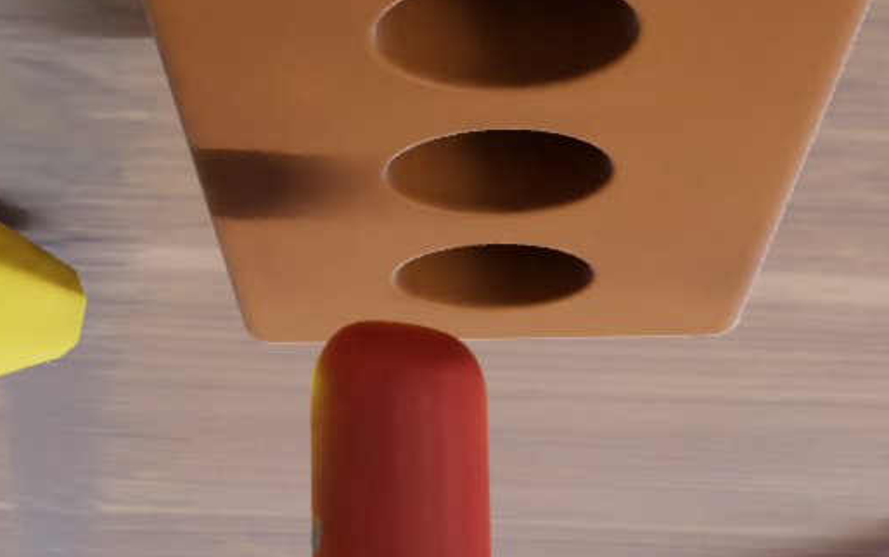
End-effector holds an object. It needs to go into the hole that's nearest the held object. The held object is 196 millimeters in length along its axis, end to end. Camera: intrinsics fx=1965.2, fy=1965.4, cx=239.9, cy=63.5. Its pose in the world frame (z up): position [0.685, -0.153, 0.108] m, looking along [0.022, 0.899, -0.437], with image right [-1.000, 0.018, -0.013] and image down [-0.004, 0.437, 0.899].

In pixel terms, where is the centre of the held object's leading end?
[397, 330]
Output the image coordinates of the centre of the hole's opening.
[497, 174]
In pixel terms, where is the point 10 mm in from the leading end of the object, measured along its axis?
[389, 442]
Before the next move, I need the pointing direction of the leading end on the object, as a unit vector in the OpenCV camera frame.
[0.10, -0.89, 0.44]
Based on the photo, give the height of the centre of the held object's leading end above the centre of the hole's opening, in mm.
14
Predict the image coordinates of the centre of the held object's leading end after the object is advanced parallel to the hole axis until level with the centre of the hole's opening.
[393, 182]
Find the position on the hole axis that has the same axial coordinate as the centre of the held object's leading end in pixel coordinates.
[504, 323]
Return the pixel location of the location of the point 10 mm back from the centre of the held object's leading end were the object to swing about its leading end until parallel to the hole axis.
[399, 443]
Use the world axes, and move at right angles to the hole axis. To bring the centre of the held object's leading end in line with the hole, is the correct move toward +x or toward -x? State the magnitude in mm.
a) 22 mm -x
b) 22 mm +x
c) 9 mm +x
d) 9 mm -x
d
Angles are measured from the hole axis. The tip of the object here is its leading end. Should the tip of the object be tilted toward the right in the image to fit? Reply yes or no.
no
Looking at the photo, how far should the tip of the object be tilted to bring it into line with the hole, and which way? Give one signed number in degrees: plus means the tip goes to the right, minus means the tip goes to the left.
-5°
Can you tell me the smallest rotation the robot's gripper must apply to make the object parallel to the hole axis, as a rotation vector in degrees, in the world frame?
[-1, -5, 0]
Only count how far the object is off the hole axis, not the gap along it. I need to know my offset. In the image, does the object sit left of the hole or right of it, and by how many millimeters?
Left of it, 9 mm
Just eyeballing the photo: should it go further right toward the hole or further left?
It should go further right.
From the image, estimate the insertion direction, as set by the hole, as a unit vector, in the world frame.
[0.00, 0.00, -1.00]
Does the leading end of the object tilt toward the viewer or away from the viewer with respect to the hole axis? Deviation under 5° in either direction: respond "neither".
neither
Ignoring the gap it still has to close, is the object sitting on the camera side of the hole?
No
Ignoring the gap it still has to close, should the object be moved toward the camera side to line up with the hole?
Yes
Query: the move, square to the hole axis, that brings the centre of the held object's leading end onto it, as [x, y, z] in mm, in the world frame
[-9.1, -2.0, 0.0]
